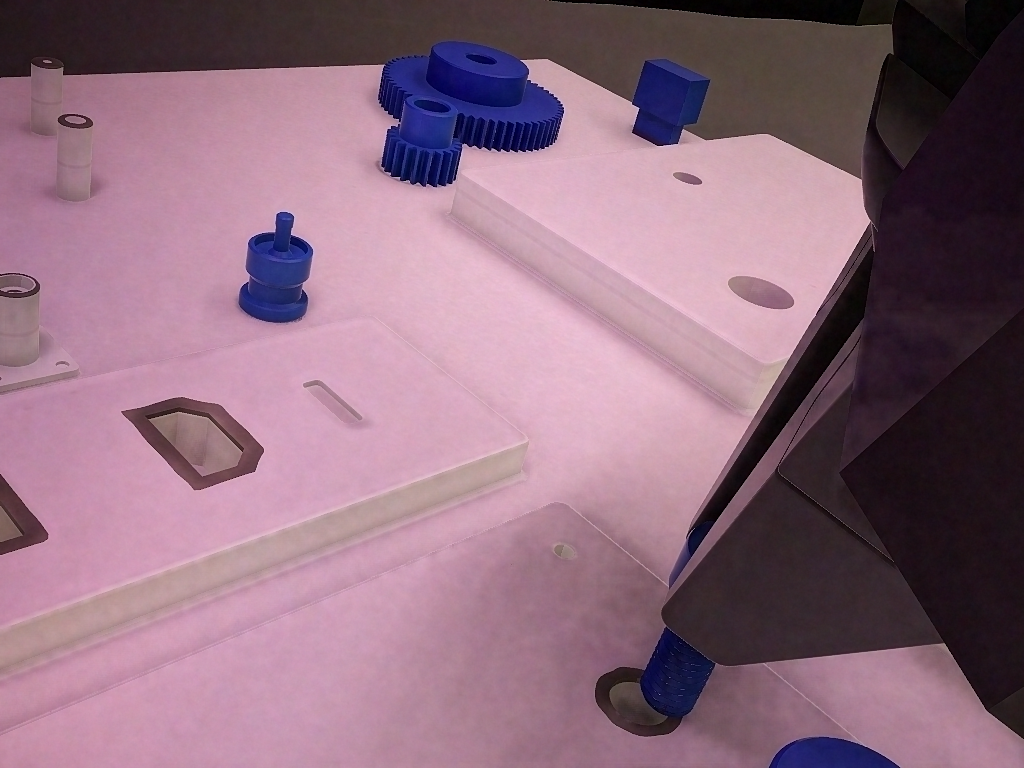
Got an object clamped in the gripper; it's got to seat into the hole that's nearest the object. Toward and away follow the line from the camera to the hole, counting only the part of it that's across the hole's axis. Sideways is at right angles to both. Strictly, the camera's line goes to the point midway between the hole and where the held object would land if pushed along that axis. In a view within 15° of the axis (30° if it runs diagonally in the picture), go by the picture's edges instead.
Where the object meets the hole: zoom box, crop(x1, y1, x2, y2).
crop(550, 598, 720, 768)
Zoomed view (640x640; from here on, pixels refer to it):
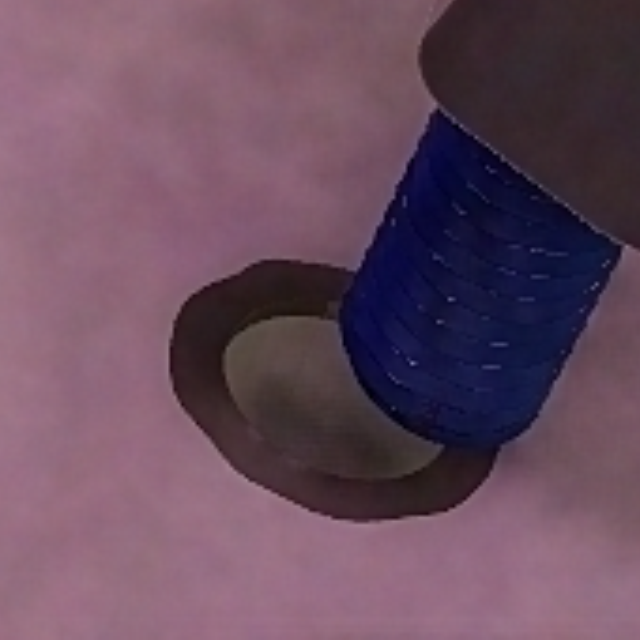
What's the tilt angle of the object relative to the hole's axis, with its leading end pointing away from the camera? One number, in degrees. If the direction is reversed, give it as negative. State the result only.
+6
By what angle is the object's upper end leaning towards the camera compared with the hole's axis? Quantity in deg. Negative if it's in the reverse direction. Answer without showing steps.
+6
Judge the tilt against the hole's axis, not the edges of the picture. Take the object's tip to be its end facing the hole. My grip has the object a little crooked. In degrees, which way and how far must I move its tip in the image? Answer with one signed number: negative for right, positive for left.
-3°
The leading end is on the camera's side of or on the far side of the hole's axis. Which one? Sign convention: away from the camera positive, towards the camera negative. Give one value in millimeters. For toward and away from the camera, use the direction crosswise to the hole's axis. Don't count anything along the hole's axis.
+3
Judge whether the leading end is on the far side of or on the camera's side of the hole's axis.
Far side
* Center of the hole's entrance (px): [337, 387]
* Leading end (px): [438, 360]
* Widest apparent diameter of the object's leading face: 225 px
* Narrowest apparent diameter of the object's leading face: 163 px
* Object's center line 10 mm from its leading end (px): [523, 192]
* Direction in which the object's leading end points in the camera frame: [-0.23, 0.77, 0.60]
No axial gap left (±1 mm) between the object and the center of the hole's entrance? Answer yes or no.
Yes
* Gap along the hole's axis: 1 mm
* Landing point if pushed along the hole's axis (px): [432, 374]
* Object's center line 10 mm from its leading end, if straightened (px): [518, 169]
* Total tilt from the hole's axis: 6 degrees
